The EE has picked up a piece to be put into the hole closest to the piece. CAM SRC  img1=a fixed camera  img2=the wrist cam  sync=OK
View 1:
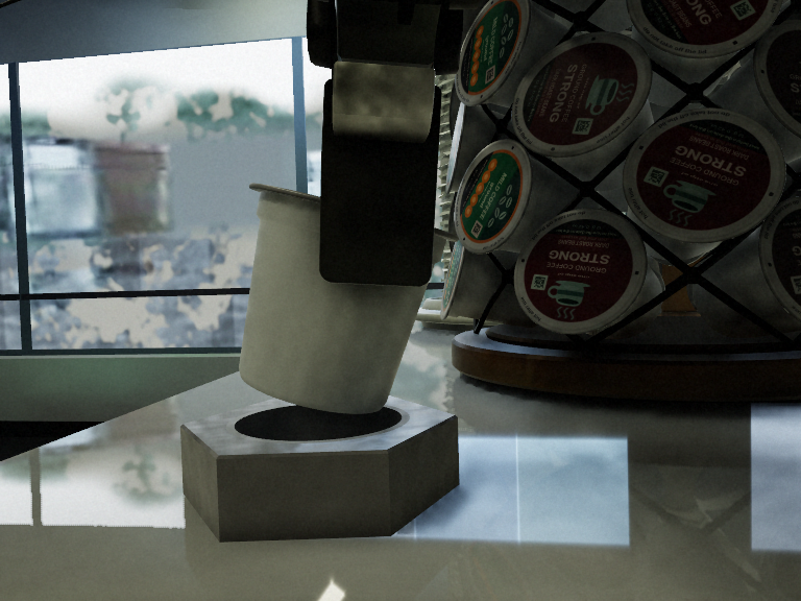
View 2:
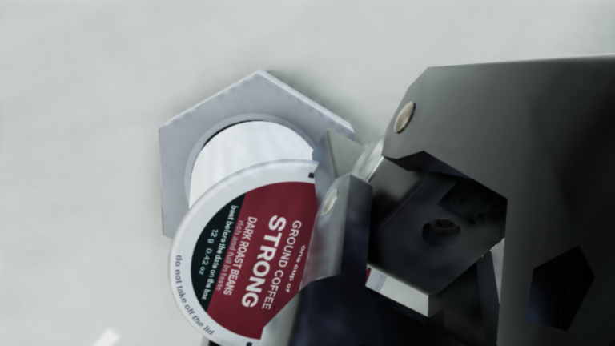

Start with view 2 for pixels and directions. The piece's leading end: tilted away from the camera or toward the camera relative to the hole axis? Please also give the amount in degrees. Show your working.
Leading end at [255, 179]
30 mm back along its center line: [274, 231]
If it were straight, that would be at [247, 211]
The difference has a component of 15.0 px away from the camera
At about 3.96 px/mm, that's 15.0 / 3.96 = 3.8 mm
Its tail end leans asin(3.8 / 30) = 7° that way, so its leading end points toward the camera
=> 7° toward
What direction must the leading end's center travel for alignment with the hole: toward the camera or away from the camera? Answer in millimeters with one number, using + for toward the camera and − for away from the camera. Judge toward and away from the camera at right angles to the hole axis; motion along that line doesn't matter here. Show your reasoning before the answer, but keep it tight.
View 2: leading end at [255, 179], hole at [256, 185]
View 1: leading end at [312, 389], hole at [319, 419]
Let g be the gap along the axis, d the offset away from view 2's camera, and s the offset to the right in view 2
s ≈ -0.8 mm
In view 2 it looks -1.7 mm out along the axis: 0.28 g + 0.96 d + 0.01 s = -1.7
In view 1 it looks 7.2 mm out along the axis: 0.98 g - 0.22 d + 0.04 s = 7.2
Solving: g = 6.6 mm, d = -3.7 mm
=> -3.7
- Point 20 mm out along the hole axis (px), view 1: [316, 335]
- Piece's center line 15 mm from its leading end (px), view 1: [326, 330]
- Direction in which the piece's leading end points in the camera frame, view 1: [-0.25, 0.97, 0.08]
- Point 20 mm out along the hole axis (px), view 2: [251, 205]
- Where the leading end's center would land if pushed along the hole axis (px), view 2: [256, 173]
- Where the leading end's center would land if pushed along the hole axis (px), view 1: [313, 416]
